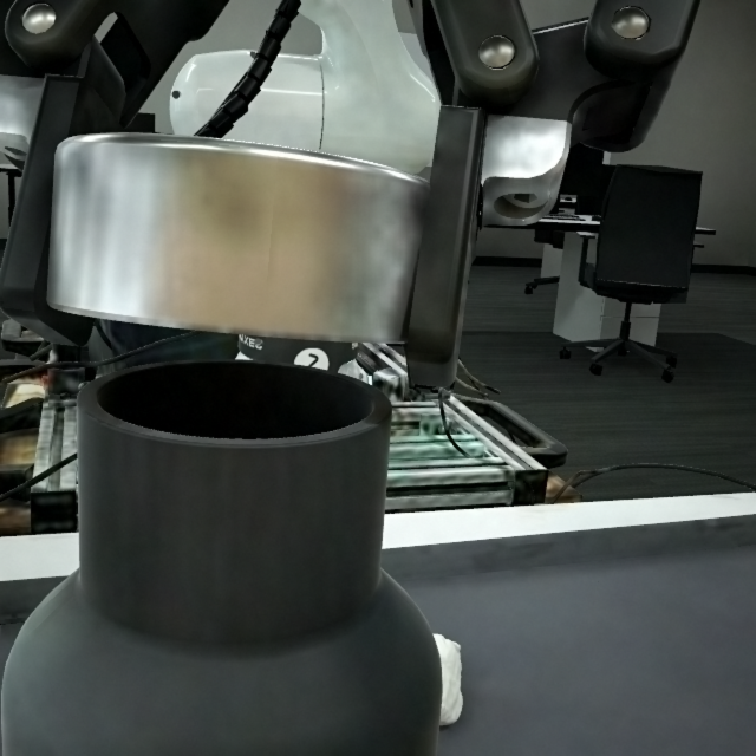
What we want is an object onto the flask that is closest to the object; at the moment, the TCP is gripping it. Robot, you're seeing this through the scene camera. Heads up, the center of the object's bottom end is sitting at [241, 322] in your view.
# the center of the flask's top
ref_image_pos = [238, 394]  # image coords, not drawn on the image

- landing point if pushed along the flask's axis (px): [238, 394]
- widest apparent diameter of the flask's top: 316 px
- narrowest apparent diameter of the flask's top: 87 px
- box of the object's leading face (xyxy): [47, 303, 423, 344]
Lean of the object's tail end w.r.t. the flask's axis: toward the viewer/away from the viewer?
away
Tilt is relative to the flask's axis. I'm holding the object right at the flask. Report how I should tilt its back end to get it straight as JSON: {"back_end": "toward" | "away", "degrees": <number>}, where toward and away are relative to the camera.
{"back_end": "toward", "degrees": 8.1}
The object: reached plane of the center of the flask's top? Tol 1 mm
no
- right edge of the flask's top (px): [392, 399]
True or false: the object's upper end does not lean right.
false
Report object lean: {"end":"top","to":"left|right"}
{"end":"top","to":"right"}
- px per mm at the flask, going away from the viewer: 1.8
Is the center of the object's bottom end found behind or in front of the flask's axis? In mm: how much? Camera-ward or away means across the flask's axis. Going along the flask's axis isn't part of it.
behind, 0.3 mm
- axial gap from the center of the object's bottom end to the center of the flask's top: 11.4 mm
